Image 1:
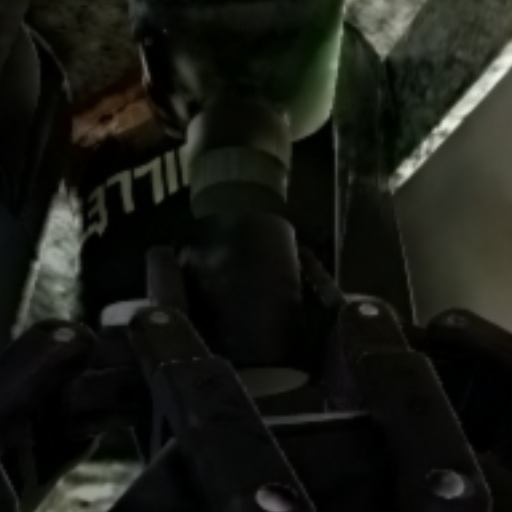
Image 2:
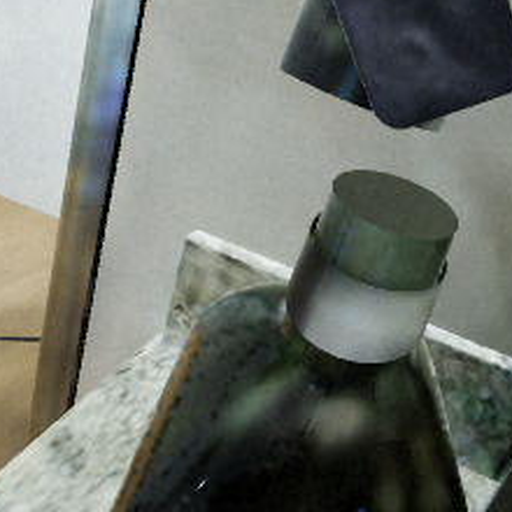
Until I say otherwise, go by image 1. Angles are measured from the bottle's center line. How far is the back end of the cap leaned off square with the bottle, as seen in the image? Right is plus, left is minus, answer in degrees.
7°
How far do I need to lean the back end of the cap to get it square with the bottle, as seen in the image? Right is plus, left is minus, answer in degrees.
-7°
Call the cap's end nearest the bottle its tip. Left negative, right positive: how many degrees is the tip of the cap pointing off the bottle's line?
-7°
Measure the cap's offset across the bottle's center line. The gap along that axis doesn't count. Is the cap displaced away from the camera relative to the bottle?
No
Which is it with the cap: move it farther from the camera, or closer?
Move it farther from the camera, 13.4 mm.
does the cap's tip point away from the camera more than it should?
no
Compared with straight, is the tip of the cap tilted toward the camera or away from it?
The tip is tilted 4° toward the camera.
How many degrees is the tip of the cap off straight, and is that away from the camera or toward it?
4°, toward the camera
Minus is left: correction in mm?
1.2 mm
